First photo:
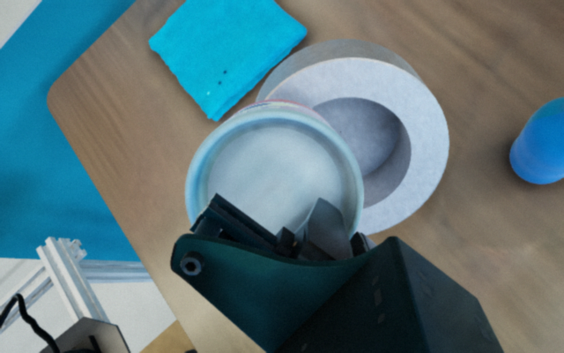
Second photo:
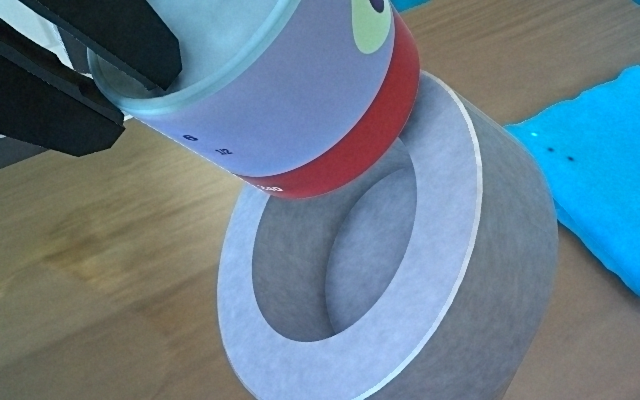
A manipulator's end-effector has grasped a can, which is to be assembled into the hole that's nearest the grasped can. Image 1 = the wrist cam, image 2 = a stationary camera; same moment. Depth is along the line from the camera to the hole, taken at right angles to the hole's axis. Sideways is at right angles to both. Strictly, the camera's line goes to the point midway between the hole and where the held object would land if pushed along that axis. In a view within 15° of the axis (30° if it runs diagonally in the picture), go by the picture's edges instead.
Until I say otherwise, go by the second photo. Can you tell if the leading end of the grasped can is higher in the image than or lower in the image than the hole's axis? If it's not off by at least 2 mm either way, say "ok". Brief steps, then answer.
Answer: Leading end at x=318, y=97, hole at x=325, y=226
Gap along the axis ≈ 13.1 mm
Pushed straight in, it lands at x=349, y=117
Its miss has a component of 108.2 px toward the top of the picture
Scale that way ≈ 3.41 px/mm
Offset = 108.2 / 3.41 = 31.7 mm
Answer: higher
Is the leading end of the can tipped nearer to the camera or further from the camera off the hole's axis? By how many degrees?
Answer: further, 14°
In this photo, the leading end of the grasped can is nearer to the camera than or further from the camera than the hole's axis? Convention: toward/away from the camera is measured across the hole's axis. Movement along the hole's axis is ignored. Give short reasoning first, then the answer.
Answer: The second photo: leading end at x=318, y=97, hole at x=325, y=226
The first photo: leading end at x=276, y=164, hole at x=345, y=158
Let g be the gap along the axis, d the offset away from the second photo's camera, and s the offset downward in the second photo
s ≈ -31.7 mm
In the second photo it looks 17.2 mm out along the axis: 0.78 g + 0.62 d + 0.07 s = 17.2
In the first photo it looks -33.1 mm across the axis (right is positive): -0.69 d + 0.72 s = -33.1
Solving: g = 13.1 mm, d = 14.9 mm
Answer: further
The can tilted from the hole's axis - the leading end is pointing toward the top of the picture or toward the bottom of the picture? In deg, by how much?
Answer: down, 6°
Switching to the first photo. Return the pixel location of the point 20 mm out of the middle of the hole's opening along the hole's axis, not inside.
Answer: x=349, y=178
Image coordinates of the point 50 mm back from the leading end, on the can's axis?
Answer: x=274, y=195
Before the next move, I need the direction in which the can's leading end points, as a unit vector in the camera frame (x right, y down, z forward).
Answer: [0.01, -0.26, 0.97]
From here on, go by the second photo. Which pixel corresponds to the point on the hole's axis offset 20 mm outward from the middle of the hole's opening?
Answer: x=272, y=202
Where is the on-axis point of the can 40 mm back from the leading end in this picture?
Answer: x=233, y=17
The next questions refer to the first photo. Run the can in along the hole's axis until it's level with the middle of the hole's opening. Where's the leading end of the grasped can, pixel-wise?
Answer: x=277, y=152
